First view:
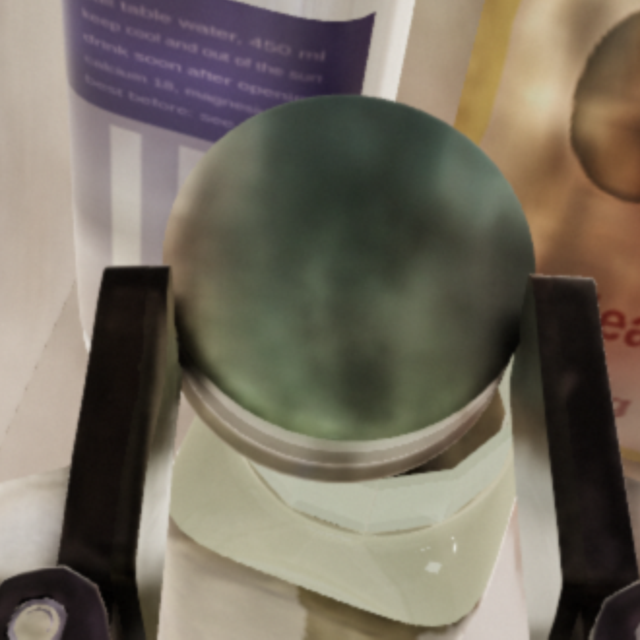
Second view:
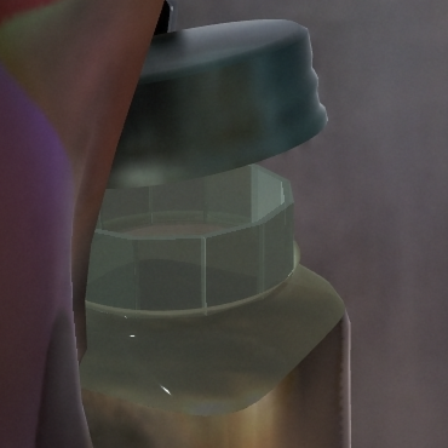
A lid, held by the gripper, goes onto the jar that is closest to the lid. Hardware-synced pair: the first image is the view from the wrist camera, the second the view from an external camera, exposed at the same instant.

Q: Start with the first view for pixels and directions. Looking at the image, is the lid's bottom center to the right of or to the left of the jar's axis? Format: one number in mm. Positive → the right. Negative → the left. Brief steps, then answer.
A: Bottom at (338, 307), jar at (383, 350)
Gap along the axis ≈ 6.4 mm
Pushed straight on, it lands at (333, 334)
Its miss has a component of 52.0 px to the left
Scale that way ≈ 7.76 px/mm
Offset = 52.0 / 7.76 = 6.7 mm
=> -6.7

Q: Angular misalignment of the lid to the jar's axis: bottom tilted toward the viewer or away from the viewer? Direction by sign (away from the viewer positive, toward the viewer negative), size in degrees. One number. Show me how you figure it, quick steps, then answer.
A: Bottom at (338, 307)
10 mm back along its center line: (344, 275)
If it were straight, that would be at (346, 261)
The difference has a component of 13.2 px toward the viewer
At about 6.81 px/mm, that's 13.2 / 6.81 = 1.9 mm
Its tail end leans asin(1.9 / 10) = 11° that way, so its bottom points away from the viewer
=> 11

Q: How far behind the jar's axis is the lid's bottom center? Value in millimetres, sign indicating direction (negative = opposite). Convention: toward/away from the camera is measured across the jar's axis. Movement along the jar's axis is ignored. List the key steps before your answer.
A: The first view: bottom at (338, 307), jar at (383, 350)
The second view: bottom at (193, 143), jar at (173, 193)
Let g be the gap along the axis, d the offset away from the first view's camera, and s the offset to the right in the first view
s ≈ -6.7 mm
In the first view it looks 3.9 mm out along the axis: 0.54 g + 0.84 d + 0.03 s = 3.9
In the second view it looks 8.0 mm out along the axis: 0.94 g - 0.14 d - 0.31 s = 8.0
Solving: g = 6.4 mm, d = 0.8 mm
=> 0.8

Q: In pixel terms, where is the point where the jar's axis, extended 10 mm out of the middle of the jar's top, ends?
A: (393, 307)

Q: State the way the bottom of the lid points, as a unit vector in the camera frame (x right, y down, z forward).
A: [-0.06, 0.47, 0.88]

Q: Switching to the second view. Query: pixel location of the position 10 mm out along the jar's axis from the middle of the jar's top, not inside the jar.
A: (172, 133)

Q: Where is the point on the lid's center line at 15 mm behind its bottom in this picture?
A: (174, 55)

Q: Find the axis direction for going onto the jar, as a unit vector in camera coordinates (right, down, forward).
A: [-0.02, 0.97, 0.26]

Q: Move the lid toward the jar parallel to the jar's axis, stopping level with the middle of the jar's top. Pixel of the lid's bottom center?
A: (194, 180)

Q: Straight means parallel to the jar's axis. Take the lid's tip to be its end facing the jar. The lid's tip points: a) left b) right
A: b

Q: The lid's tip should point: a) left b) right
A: a
